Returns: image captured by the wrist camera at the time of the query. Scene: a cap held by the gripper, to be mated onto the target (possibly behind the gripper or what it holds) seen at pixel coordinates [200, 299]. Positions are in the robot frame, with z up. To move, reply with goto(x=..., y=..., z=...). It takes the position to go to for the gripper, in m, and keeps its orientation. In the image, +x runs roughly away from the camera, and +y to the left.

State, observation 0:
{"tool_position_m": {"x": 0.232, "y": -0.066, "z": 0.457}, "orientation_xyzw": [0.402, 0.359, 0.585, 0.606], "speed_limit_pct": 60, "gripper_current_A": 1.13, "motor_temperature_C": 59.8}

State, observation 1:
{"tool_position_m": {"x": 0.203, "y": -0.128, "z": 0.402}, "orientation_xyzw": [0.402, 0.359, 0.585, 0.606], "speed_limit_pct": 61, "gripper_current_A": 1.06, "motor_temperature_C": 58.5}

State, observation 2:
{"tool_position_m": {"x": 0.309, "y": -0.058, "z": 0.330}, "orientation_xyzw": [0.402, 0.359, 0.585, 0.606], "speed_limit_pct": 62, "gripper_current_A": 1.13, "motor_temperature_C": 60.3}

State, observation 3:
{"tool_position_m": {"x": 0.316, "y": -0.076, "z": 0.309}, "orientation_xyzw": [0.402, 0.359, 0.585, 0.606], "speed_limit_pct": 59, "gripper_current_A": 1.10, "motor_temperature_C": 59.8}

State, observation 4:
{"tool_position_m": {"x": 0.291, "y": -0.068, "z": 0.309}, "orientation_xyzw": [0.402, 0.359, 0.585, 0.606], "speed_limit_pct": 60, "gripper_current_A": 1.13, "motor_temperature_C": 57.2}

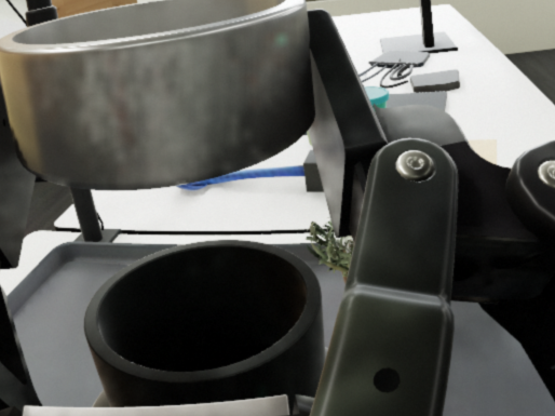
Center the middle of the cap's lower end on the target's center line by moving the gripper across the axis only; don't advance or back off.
goto(x=0.285, y=-0.069, z=0.309)
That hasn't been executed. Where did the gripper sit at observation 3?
{"x": 0.316, "y": -0.076, "z": 0.309}
